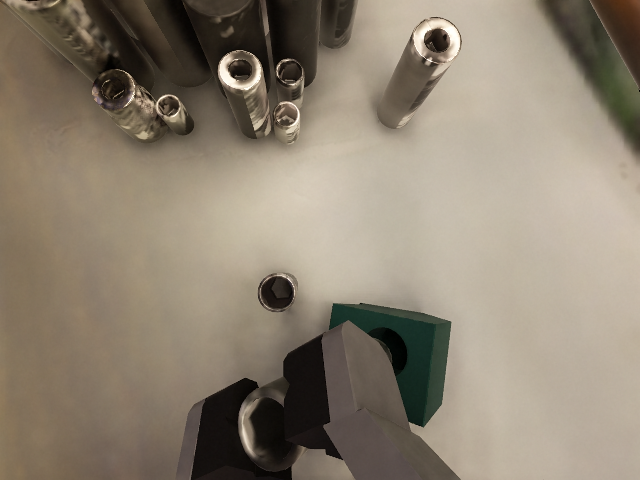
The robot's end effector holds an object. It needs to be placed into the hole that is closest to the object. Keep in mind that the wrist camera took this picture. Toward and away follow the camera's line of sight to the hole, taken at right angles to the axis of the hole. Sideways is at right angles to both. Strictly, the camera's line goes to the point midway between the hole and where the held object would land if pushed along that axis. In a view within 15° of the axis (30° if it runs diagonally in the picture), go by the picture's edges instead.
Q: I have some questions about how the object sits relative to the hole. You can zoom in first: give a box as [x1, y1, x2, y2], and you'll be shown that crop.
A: [330, 300, 460, 430]
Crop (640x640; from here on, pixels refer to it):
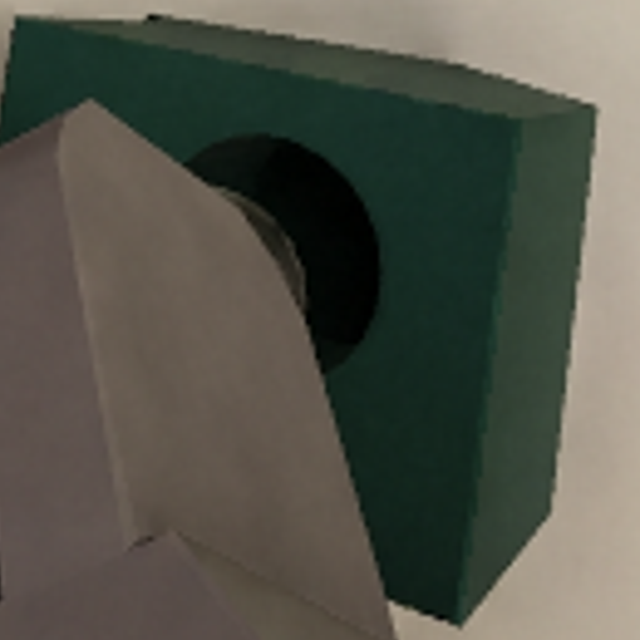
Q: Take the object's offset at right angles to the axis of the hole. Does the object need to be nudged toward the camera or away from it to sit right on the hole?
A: Toward it
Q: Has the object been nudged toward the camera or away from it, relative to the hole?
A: Away from it
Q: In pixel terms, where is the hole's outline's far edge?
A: (155, 294)
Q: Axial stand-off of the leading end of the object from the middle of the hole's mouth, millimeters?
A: 1 mm
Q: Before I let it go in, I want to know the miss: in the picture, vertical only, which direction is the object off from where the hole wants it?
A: Down
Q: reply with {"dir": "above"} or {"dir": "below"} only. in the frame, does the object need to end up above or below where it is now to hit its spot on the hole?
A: {"dir": "above"}
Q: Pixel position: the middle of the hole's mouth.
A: (261, 259)
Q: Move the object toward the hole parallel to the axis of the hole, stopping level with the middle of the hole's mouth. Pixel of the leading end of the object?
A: (215, 286)
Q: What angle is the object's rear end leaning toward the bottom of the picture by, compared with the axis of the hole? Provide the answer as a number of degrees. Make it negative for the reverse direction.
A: 5
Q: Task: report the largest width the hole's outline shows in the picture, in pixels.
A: 259
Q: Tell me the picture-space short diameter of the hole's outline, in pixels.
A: 226
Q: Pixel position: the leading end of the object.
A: (210, 287)
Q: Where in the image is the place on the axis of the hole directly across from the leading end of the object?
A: (256, 260)
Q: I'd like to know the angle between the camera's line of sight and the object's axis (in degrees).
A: 22
